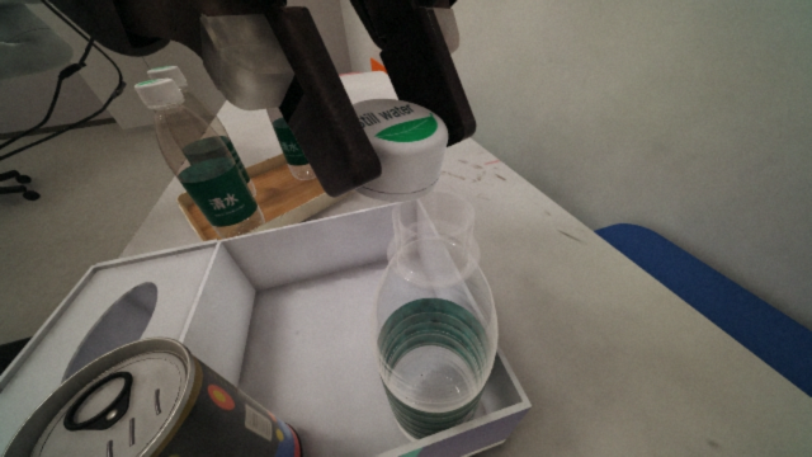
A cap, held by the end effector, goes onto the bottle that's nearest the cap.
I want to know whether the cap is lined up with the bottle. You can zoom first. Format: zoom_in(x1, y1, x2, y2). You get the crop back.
zoom_in(270, 20, 510, 260)
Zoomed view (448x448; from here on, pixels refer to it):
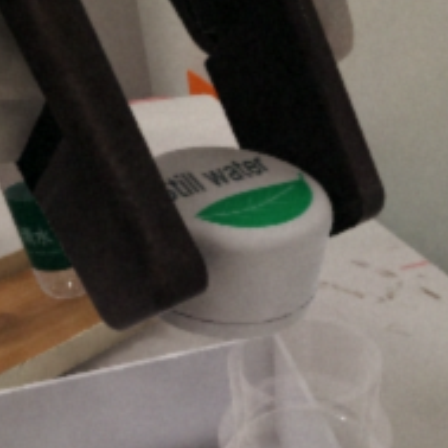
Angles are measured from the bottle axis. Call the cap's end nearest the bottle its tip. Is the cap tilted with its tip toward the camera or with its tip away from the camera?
It's tilted 7° with its tip away from the camera.
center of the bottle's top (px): (304, 356)
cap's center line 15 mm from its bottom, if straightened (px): (213, 190)
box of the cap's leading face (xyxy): [128, 227, 315, 340]
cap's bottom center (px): (223, 276)
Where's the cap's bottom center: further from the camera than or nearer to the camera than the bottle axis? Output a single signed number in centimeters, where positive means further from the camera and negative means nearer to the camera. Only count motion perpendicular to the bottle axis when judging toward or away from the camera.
1.34
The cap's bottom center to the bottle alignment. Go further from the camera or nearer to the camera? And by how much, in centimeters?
nearer, 1.34 cm
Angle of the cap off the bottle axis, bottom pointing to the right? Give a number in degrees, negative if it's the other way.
-11
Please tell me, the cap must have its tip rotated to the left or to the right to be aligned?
To the right.
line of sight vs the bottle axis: 52°
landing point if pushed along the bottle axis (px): (228, 316)
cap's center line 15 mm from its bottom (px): (232, 195)
